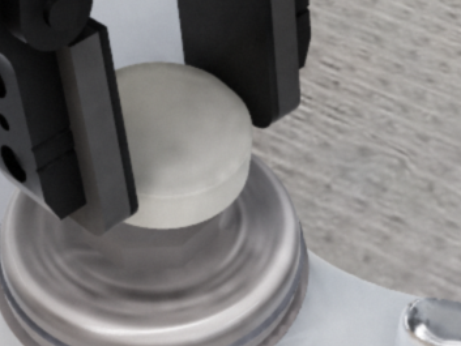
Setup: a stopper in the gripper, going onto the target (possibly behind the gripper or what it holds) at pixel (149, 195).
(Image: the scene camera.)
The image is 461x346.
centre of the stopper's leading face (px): (159, 157)
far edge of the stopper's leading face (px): (158, 92)
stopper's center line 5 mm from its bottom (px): (161, 137)
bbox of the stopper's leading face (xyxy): [69, 92, 248, 228]
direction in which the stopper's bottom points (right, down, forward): [-0.05, 0.71, 0.70]
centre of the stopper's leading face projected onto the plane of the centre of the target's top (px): (160, 187)

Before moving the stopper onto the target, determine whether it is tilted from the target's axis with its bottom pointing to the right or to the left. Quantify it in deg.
2.7 deg left

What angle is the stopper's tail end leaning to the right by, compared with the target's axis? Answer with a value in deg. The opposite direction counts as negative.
2.7

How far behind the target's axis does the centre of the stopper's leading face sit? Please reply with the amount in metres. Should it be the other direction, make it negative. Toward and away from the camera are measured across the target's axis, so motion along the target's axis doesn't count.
0.0020

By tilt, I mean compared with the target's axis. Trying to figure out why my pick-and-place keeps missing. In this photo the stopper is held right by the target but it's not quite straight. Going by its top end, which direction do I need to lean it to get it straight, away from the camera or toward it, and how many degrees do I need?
Away from the camera, 3.6°

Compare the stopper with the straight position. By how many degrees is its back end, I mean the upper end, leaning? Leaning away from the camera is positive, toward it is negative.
-3.6°
